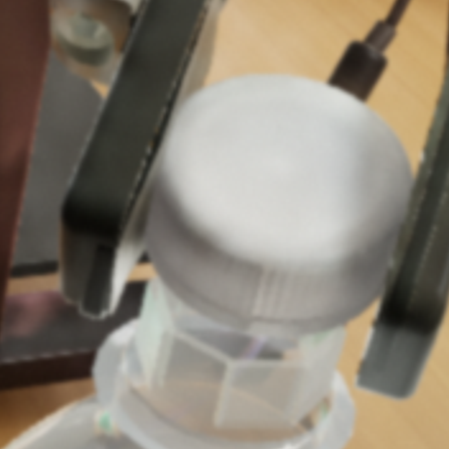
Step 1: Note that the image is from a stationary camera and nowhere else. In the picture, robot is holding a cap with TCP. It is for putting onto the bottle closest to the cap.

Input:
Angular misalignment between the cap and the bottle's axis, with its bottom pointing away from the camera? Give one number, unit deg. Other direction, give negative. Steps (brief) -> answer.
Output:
If it were straight, the cap would be seen about 59° from end-on
It's seen about 41° from end-on
Its back end leans 59 - 41 = 18° nearer to the camera, so its bottom points further from the camera
=> 18
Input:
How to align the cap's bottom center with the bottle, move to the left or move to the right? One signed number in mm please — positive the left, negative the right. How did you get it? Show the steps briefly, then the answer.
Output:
Bottom at x=270, y=233, bottle at x=248, y=307
Gap along the axis ≈ 10.1 mm
Pushed straight on, it lands at x=250, y=306
Its miss has a component of 2.5 px to the right
Scale that way ≈ 8.75 px/mm
Offset = 2.5 / 8.75 = 0.3 mm
=> 0.3
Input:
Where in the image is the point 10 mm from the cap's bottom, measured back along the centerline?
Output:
x=283, y=173
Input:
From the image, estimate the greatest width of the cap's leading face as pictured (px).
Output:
256 px
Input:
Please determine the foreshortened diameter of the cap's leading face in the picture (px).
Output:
195 px
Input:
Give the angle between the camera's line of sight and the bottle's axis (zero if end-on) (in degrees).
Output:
56°
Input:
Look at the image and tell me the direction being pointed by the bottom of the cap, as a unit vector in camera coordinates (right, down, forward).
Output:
[-0.16, 0.70, 0.69]
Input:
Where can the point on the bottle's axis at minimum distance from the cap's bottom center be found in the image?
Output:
x=267, y=234
